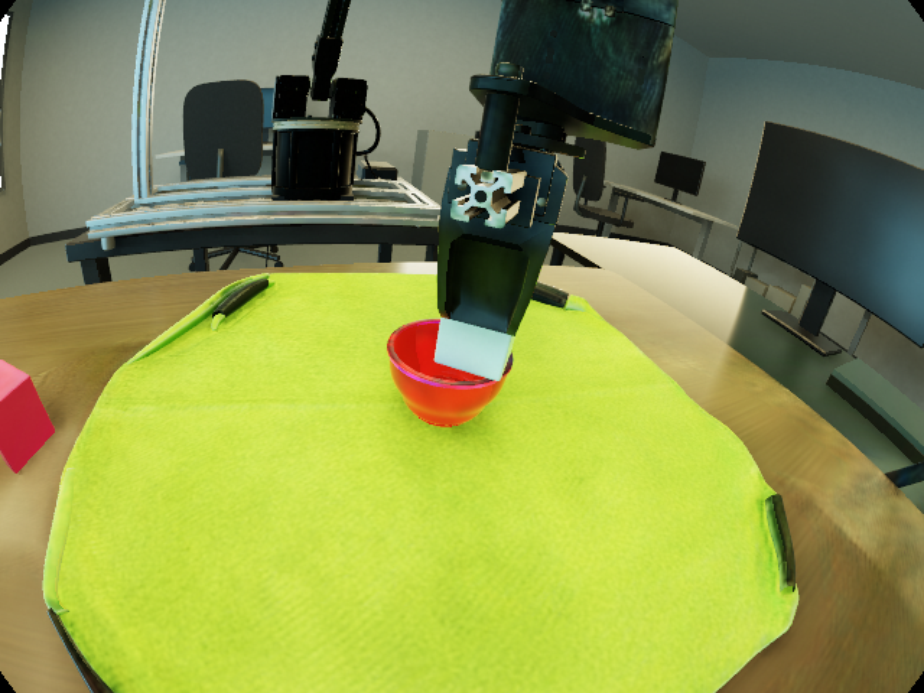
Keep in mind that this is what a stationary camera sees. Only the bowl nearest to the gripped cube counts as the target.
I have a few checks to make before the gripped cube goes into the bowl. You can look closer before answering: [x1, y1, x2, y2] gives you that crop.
[270, 210, 600, 540]
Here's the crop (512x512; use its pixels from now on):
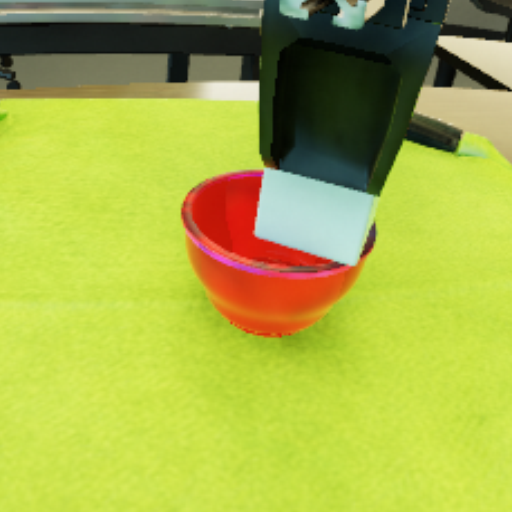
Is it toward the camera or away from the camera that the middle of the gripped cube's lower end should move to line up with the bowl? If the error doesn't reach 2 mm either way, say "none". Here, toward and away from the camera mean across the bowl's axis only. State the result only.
Away
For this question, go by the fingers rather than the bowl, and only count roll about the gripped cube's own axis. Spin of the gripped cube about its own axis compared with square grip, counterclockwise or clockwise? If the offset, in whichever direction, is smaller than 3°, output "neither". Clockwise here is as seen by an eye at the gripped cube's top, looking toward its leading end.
neither
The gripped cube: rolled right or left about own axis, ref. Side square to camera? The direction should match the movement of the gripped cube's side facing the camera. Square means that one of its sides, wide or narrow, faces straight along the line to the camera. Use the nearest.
Left
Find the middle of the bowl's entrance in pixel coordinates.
x=280, y=213
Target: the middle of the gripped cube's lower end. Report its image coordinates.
x=317, y=227
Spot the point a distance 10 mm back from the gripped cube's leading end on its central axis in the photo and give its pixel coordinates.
x=325, y=189
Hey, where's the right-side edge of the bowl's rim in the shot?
x=367, y=228
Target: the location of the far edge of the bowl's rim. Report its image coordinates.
x=289, y=174
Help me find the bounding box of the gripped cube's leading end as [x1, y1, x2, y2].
[252, 191, 374, 269]
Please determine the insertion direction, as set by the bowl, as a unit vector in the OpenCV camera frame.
[-0.14, 0.86, 0.49]
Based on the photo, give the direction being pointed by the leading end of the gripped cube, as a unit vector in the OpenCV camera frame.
[-0.17, 0.85, 0.50]
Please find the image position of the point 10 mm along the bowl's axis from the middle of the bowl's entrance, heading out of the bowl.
x=285, y=176
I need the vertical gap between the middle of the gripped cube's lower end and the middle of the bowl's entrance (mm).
1.0
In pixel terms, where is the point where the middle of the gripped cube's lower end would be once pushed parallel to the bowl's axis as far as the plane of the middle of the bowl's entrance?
x=316, y=231
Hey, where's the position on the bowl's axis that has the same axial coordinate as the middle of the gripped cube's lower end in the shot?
x=280, y=209
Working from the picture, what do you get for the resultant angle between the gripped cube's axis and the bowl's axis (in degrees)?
1.5
